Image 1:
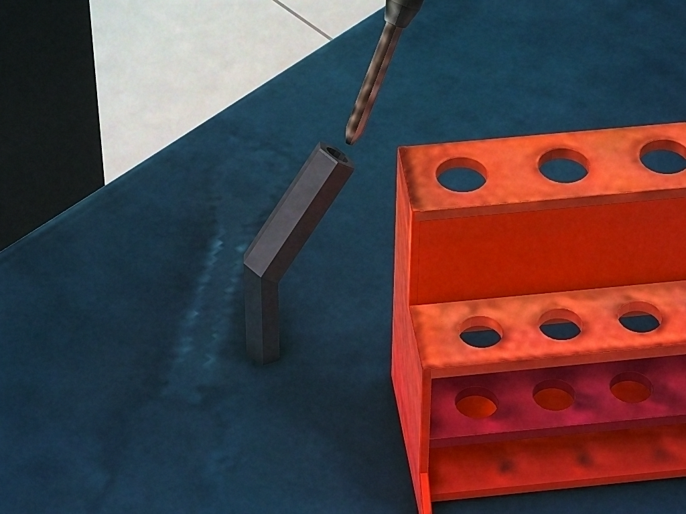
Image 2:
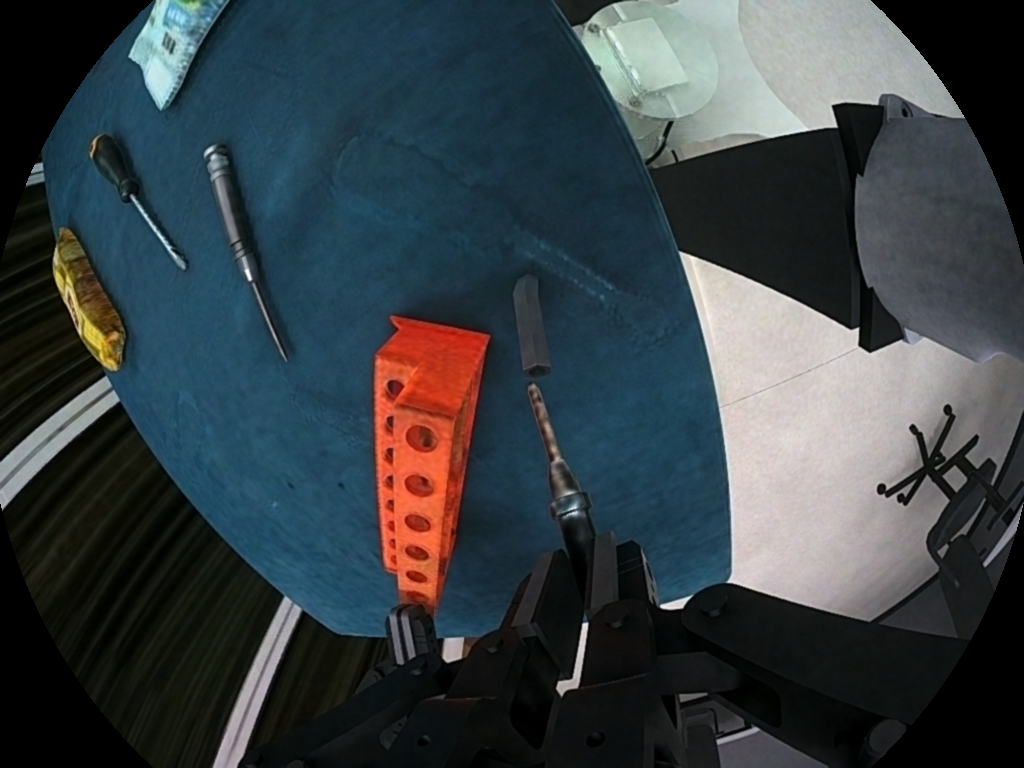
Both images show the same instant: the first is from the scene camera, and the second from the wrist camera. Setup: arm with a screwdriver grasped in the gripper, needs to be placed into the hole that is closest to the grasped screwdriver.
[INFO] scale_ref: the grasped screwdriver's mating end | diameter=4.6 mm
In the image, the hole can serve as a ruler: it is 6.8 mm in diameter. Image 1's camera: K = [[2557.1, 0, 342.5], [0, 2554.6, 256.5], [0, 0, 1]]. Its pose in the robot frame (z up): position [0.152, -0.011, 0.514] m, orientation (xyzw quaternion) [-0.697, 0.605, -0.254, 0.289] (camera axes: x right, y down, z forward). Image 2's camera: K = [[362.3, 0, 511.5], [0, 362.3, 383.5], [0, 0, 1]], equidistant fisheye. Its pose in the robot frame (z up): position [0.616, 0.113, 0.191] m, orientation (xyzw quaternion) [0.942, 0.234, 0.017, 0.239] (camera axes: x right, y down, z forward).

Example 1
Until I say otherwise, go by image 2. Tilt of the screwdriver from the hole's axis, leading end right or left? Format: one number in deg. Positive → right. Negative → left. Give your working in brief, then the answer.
Leading end at [531, 383]
50 mm back along its center line: [570, 505]
If it were straight, that would be at [548, 513]
The difference has a component of 22.2 px right
At about 2.94 px/mm, that's 22.2 / 2.94 = 7.6 mm
Its rear end leans asin(7.6 / 50) = 9° that way, so its leading end points left
Final answer: -9

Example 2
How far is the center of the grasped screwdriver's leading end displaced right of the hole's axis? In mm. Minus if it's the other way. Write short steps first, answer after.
Leading end at [531, 383], hole at [537, 371]
Gap along the axis ≈ 5.1 mm
Pushed straight in, it lands at [529, 371]
Its miss has a component of 7.4 px left
Scale that way ≈ 2.52 px/mm
Offset = 7.4 / 2.52 = 2.9 mm
Final answer: -2.9

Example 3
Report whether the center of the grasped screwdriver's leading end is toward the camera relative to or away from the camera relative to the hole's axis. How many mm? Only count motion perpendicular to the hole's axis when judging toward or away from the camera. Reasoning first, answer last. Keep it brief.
Image 2: leading end at [531, 383], hole at [537, 371]
Image 1: leading end at [349, 143], hole at [337, 154]
Let g be the gap along the axis, d the offset away from image 2's camera, and s the offset to the right in image 2
s ≈ -2.9 mm
In image 2 it looks 4.0 mm out along the axis: 0.91 g + 0.42 d = 4.0
In image 1 it looks 1.0 mm across the axis (right is positive): 0.73 d - 0.68 s = 1.0
Solving: g = 5.0 mm, d = -1.3 mm
Final answer: 1.3 mm toward

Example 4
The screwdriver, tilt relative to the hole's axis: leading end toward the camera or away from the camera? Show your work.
If it were straight, the screwdriver would be seen about 67° from end-on
It's seen about 58° from end-on
Its rear end leans 67 - 58 = 9° toward the camera, so its leading end points away from the camera
Final answer: Away
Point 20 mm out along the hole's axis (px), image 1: [378, 93]
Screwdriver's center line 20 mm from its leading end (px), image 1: [376, 73]
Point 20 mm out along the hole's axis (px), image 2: [544, 419]
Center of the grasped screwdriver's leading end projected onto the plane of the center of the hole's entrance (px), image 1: [338, 159]

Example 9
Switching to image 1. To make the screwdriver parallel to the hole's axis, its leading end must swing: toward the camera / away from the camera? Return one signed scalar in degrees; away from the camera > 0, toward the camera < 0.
0
